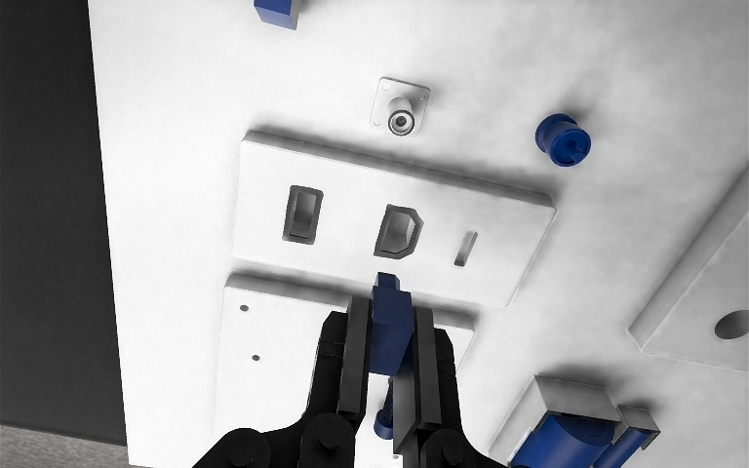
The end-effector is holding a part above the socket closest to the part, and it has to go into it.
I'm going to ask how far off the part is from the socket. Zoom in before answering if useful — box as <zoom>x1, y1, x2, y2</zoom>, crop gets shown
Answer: <zoom>280, 160, 530, 410</zoom>
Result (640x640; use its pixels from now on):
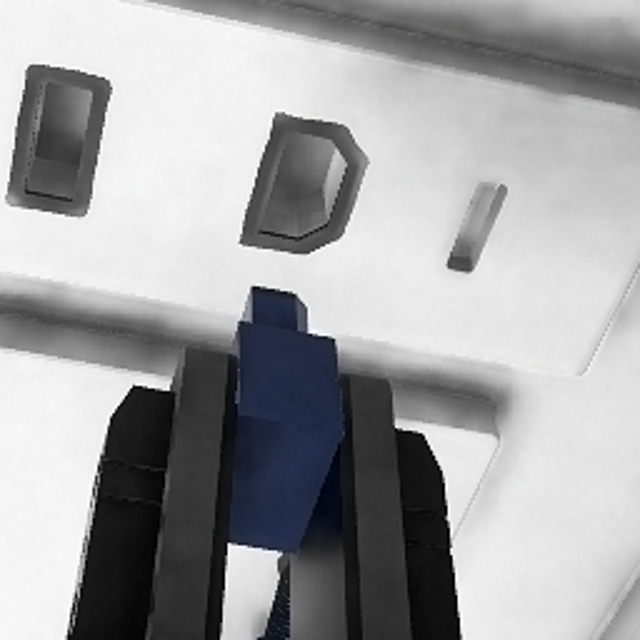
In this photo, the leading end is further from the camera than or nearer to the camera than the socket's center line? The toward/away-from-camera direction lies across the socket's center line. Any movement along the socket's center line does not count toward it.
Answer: further
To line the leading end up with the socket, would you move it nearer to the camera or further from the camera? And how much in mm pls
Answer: nearer, 6 mm
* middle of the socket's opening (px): [305, 190]
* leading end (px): [266, 337]
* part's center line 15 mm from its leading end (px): [267, 417]
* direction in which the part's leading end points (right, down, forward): [0.01, -0.55, 0.84]
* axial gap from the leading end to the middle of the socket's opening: 26 mm
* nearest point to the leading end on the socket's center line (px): [314, 298]
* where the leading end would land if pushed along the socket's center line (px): [263, 226]
